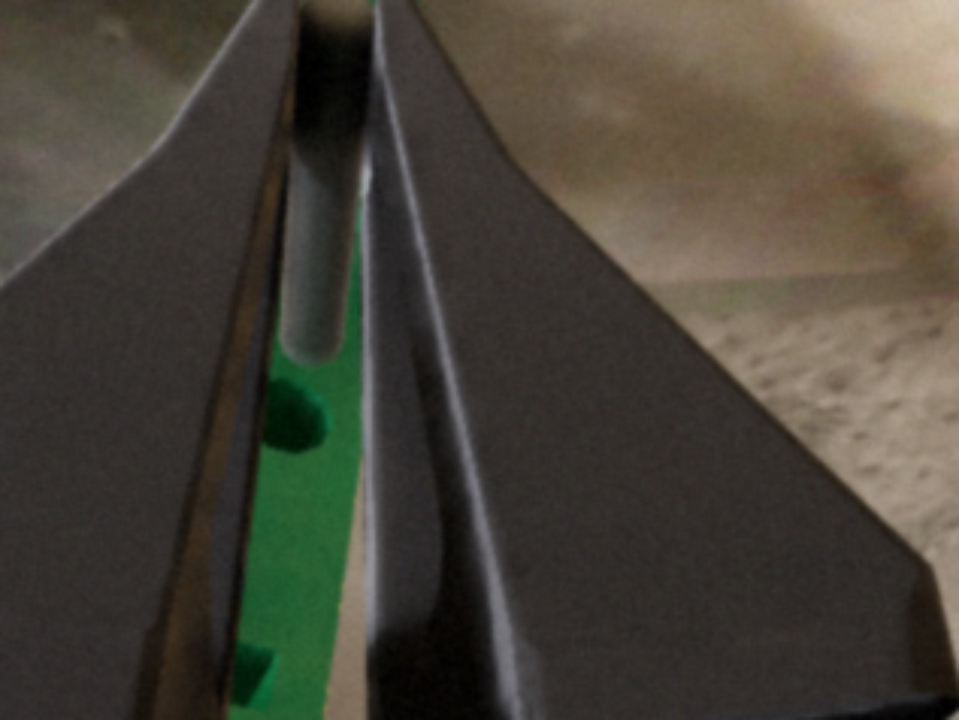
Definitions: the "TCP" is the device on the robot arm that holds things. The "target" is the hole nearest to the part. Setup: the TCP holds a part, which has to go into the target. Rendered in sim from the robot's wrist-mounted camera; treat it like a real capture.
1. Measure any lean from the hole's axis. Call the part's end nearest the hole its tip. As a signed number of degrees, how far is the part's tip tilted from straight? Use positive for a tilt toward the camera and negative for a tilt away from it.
-6°

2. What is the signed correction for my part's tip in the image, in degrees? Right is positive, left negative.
-9°
